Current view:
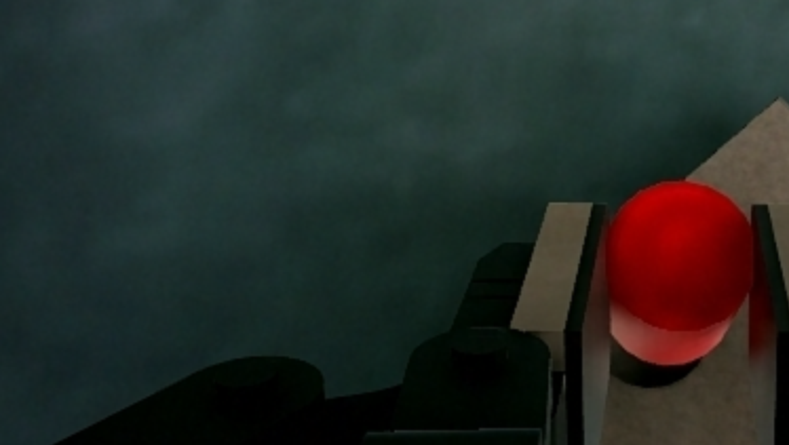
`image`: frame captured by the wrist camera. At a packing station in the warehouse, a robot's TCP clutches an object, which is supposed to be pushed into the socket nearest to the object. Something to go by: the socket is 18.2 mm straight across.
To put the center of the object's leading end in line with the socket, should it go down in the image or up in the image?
up
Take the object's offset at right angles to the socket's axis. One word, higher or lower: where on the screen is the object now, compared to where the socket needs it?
lower
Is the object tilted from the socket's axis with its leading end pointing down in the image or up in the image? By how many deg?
up, 1°
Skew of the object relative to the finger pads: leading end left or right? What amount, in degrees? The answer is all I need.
left, 4°
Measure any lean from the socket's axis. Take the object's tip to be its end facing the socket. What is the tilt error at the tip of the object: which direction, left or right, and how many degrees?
Left, 4°
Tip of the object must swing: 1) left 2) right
2
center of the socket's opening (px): [650, 327]
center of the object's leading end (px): [667, 300]
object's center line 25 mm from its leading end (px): [679, 260]
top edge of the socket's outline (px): [650, 267]
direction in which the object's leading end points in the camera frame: [-0.05, 0.30, 0.95]
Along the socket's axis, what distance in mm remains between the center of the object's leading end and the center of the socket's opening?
Hard to tell when looking along the axis: roughly 11 to 32 mm. A side view would help.
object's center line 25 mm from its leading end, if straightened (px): [665, 257]
